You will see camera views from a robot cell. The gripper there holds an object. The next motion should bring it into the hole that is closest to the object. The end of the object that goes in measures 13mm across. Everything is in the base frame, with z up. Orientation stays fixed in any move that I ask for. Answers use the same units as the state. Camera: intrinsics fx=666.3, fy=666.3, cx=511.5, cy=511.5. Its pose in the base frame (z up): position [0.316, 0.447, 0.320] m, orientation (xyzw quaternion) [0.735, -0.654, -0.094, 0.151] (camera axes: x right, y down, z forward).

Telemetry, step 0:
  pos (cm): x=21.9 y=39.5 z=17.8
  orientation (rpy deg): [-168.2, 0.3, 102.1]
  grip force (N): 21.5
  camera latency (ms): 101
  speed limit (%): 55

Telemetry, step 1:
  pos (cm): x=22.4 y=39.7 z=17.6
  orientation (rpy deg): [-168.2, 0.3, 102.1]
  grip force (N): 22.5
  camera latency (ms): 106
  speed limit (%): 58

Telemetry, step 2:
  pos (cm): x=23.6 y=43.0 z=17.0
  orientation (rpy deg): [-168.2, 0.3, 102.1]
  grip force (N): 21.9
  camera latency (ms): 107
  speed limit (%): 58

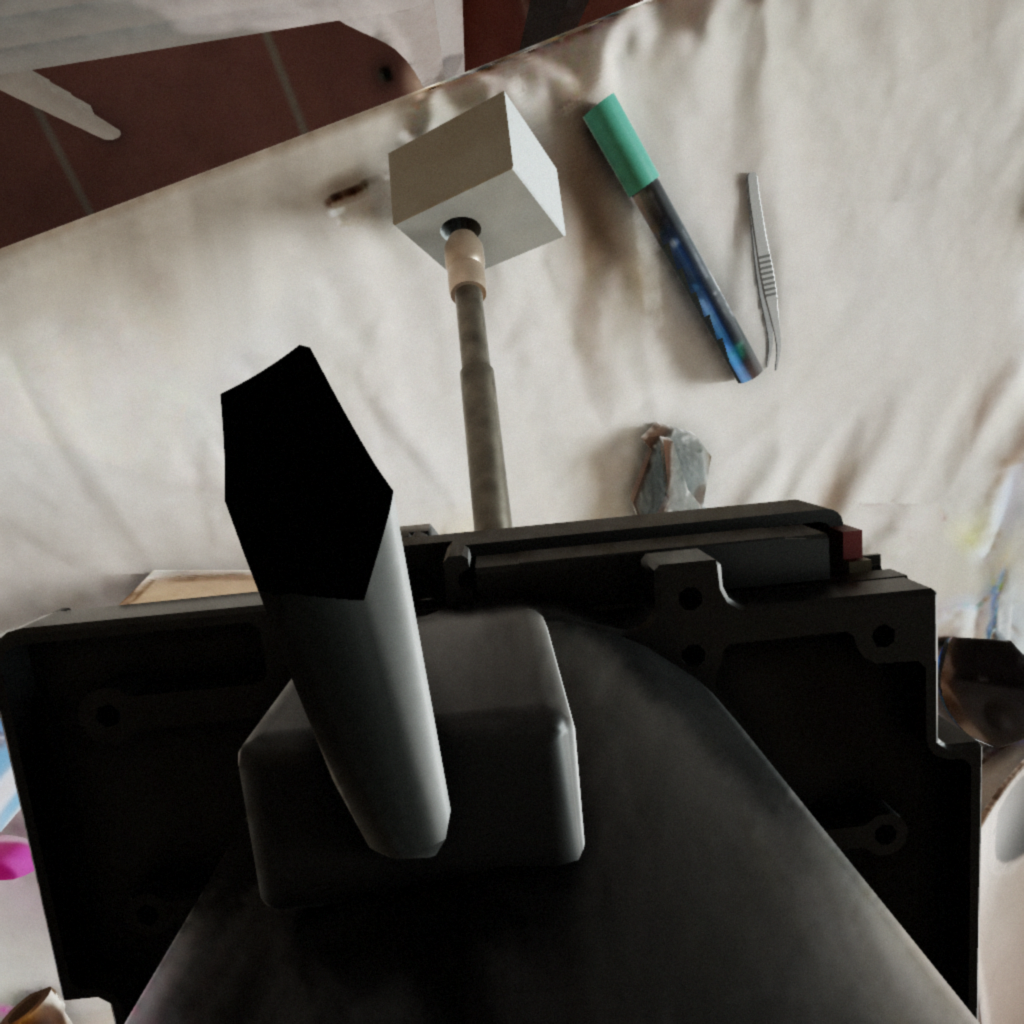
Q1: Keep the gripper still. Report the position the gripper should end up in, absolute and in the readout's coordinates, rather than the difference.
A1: x=23.6 y=43.0 z=17.0
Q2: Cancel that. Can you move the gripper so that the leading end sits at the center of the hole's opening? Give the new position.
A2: x=23.9 y=43.1 z=16.9
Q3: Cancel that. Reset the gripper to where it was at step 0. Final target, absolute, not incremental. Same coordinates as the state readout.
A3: x=21.9 y=39.5 z=17.8
